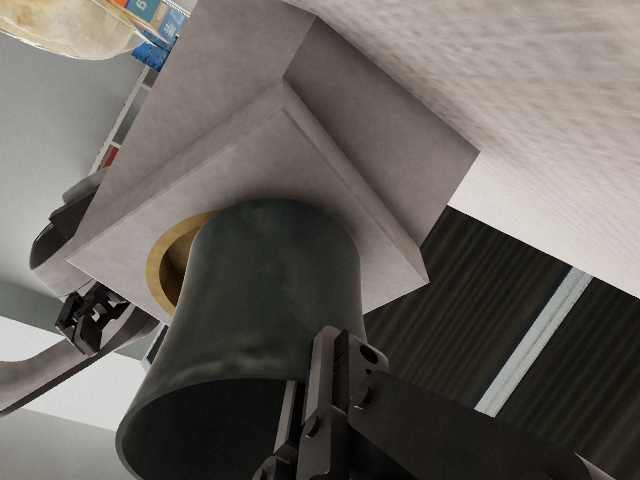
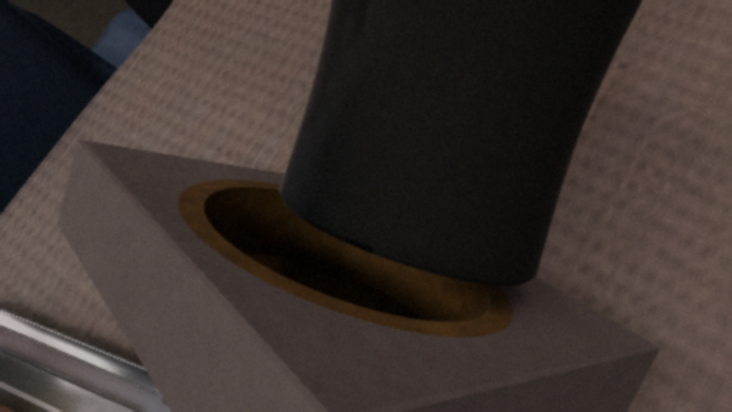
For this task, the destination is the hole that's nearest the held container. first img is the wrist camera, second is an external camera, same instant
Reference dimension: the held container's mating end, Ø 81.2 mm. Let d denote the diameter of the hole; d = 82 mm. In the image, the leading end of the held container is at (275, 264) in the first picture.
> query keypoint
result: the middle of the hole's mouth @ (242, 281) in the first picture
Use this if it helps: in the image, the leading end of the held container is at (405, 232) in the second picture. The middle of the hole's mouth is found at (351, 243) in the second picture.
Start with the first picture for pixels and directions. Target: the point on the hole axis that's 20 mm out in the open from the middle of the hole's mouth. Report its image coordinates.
(240, 312)
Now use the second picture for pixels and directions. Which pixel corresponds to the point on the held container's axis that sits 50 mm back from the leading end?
(457, 74)
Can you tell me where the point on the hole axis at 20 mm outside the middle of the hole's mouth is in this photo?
(375, 177)
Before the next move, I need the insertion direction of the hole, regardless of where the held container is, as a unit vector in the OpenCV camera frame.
[-0.34, 0.92, 0.22]
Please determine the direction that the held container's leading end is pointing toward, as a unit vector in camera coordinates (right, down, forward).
[-0.30, 0.94, 0.18]
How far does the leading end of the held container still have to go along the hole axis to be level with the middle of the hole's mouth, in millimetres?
4.0 mm
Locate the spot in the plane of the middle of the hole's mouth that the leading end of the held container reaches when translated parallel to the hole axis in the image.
(400, 244)
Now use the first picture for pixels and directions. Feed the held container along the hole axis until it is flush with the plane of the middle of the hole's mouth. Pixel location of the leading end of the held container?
(275, 258)
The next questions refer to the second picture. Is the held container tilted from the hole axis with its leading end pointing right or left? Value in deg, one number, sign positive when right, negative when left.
3
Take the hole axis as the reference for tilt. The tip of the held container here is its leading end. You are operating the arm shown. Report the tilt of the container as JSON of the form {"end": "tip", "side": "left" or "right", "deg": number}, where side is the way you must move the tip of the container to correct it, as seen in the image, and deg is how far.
{"end": "tip", "side": "left", "deg": 3}
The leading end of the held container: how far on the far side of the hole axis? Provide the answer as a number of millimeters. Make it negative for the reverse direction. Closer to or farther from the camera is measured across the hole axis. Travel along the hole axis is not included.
18.8
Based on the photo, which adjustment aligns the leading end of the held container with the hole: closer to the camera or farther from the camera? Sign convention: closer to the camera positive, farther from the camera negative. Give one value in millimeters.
18.8
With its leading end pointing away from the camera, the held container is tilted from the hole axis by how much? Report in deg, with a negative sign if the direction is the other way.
-2
